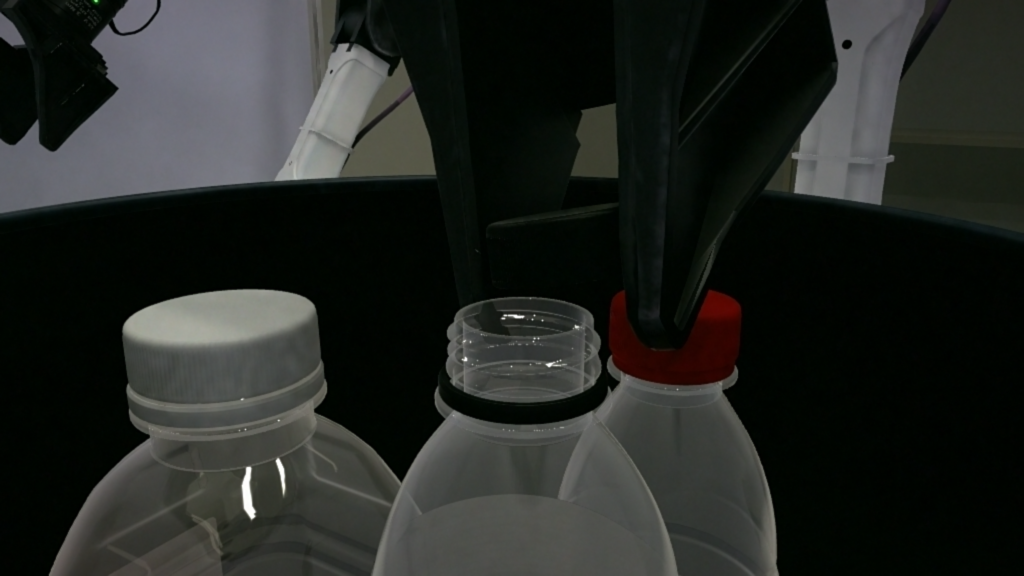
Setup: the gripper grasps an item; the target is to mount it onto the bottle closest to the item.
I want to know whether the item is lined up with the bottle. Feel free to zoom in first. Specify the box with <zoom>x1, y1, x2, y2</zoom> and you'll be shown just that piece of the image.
<zoom>320, 90, 720, 490</zoom>
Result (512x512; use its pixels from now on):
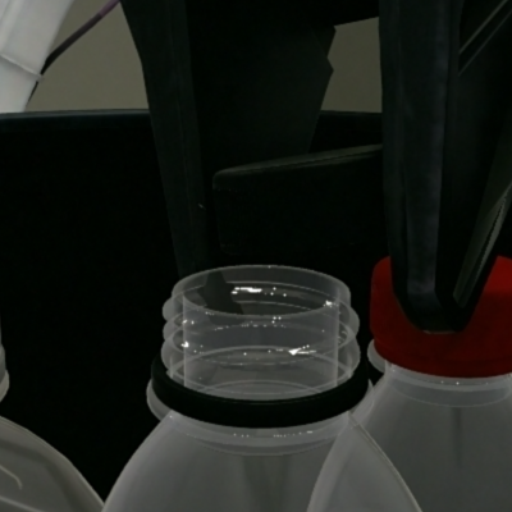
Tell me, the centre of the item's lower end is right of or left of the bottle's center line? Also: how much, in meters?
right, 0.009 m
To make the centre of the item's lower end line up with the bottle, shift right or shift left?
left
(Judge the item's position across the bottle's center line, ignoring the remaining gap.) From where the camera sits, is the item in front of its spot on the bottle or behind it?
behind
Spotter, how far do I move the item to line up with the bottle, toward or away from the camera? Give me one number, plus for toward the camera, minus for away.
+10 mm
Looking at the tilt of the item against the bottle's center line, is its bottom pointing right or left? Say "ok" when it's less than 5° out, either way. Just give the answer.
right
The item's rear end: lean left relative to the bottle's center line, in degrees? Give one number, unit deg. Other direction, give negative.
9
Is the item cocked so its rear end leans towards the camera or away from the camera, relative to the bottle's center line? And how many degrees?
away, 7°
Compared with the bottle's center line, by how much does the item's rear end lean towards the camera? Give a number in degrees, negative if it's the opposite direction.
-7
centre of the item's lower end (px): (322, 234)
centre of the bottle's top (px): (260, 288)
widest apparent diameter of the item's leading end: 205 px
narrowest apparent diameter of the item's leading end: 26 px
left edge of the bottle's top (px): (171, 287)
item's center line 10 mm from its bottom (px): (312, 167)
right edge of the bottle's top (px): (351, 290)
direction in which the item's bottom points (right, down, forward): [0.15, 0.98, 0.13]
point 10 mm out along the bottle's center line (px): (261, 218)
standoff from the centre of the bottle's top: 0.005 m
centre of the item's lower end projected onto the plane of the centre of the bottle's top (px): (321, 268)
